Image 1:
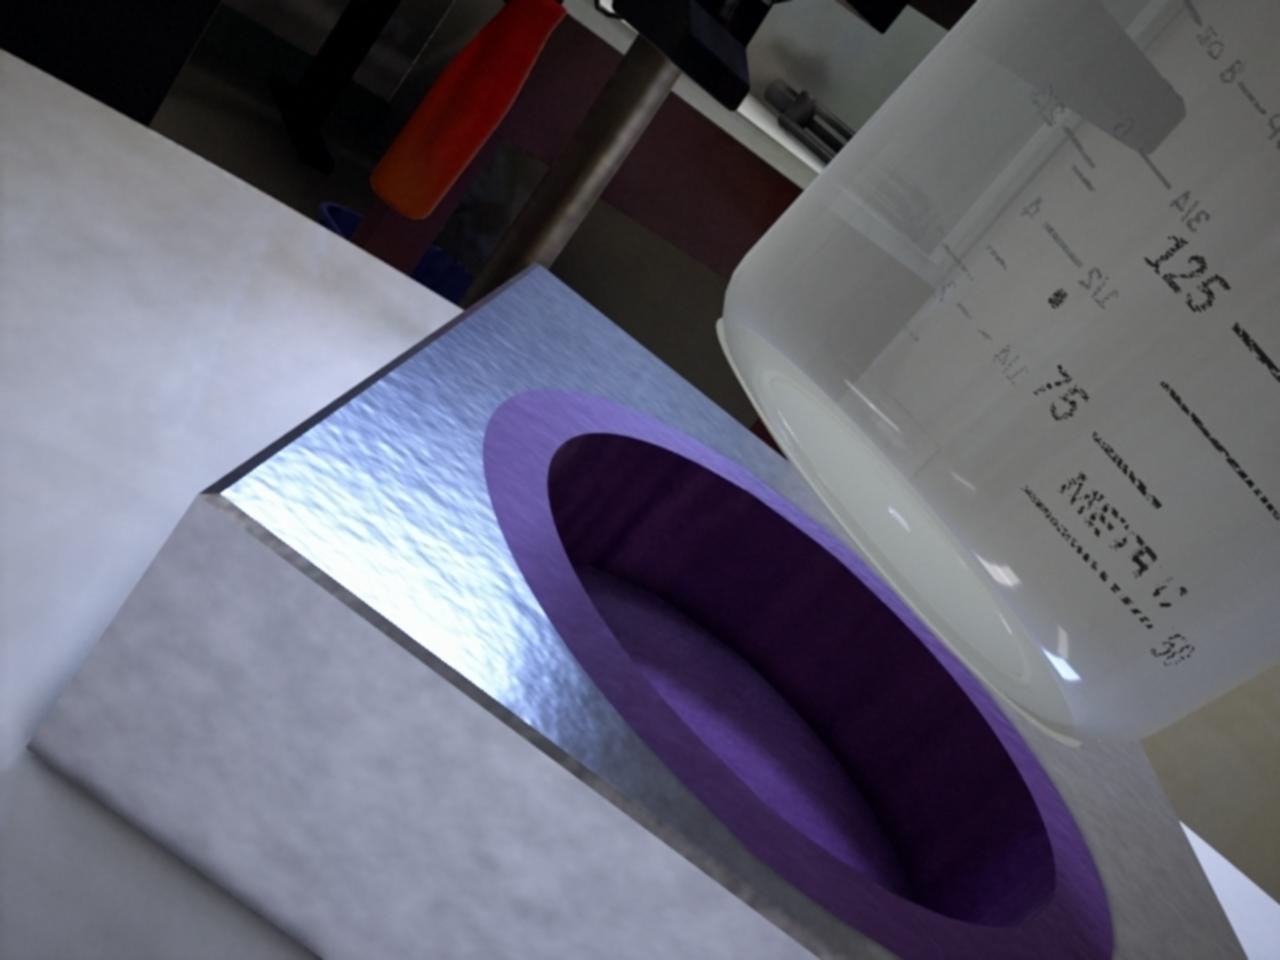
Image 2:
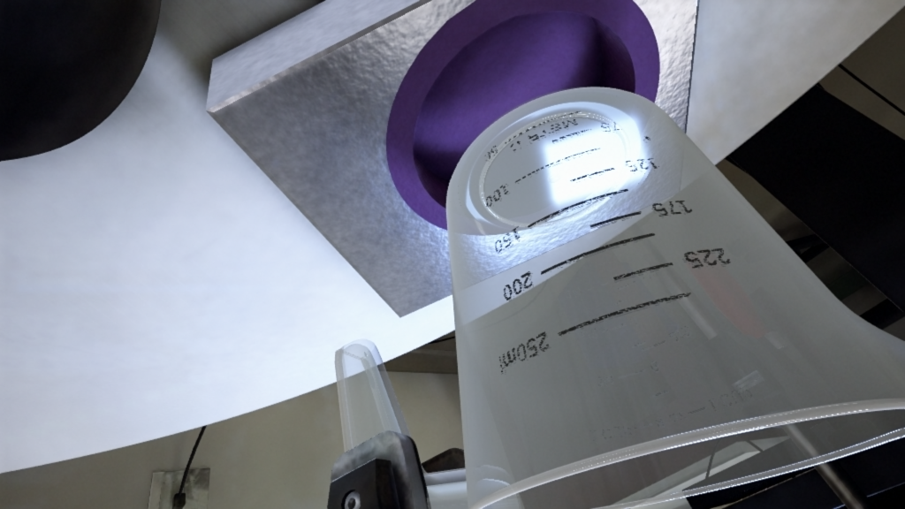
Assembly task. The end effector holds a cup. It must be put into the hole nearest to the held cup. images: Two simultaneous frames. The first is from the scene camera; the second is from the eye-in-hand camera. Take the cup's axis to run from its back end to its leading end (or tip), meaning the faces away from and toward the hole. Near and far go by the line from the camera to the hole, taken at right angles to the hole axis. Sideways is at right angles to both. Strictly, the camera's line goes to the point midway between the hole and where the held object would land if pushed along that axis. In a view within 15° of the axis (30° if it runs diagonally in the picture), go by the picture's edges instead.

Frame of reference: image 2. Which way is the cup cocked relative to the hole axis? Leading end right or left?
right

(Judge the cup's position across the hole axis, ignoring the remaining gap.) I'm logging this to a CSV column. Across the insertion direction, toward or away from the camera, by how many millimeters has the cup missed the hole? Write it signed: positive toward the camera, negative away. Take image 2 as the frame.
-6

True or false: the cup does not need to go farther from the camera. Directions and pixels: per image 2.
True
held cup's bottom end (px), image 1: x=890, y=526
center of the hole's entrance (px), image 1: x=809, y=649
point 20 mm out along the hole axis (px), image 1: x=927, y=525
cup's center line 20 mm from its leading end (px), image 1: x=1030, y=413
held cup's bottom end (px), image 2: x=553, y=175
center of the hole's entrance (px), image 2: x=525, y=134
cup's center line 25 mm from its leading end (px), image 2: x=579, y=239
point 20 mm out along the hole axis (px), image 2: x=551, y=173
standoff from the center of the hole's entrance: 16 mm
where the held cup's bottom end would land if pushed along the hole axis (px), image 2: x=532, y=145
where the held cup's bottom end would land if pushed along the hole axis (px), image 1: x=800, y=622

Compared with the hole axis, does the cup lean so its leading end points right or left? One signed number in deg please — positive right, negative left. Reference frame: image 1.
-7

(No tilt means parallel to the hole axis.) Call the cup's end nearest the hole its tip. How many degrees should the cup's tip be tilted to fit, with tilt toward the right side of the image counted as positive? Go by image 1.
7°
